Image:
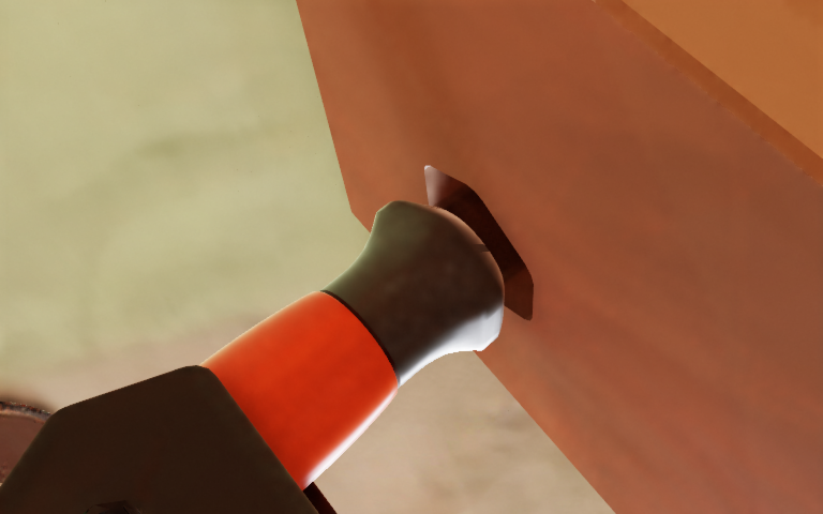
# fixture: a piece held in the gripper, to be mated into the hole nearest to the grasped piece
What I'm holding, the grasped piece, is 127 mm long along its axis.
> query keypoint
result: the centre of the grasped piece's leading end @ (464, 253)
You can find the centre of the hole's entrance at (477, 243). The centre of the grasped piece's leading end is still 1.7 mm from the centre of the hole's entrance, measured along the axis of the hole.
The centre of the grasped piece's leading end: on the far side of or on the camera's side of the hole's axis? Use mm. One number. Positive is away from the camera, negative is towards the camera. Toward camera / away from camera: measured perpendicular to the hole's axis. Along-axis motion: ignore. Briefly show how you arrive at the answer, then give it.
Leading end at (464, 253), hole at (477, 243)
Gap along the axis ≈ 1.7 mm
Pushed straight in, it lands at (477, 244)
Its miss has a component of 0.7 px away from the camera
Scale that way ≈ 2.95 px/mm
Offset = 0.7 / 2.95 = 0.2 mm
Answer: 0.2
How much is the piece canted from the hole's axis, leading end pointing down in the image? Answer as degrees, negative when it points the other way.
-4
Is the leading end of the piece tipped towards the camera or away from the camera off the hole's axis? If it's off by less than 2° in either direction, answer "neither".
away
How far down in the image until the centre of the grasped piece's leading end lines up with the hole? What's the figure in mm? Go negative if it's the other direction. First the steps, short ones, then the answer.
Leading end at (464, 253), hole at (477, 243)
Gap along the axis ≈ 1.7 mm
Pushed straight in, it lands at (477, 244)
Its miss has a component of 0.4 px down in the image
Scale that way ≈ 9.8 px/mm
Offset = 0.4 / 9.8 = 0.0 mm
Answer: 0.0
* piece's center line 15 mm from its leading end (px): (353, 344)
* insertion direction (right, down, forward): [0.80, -0.55, 0.24]
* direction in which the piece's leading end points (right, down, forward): [0.73, -0.58, 0.36]
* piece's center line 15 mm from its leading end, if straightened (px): (343, 337)
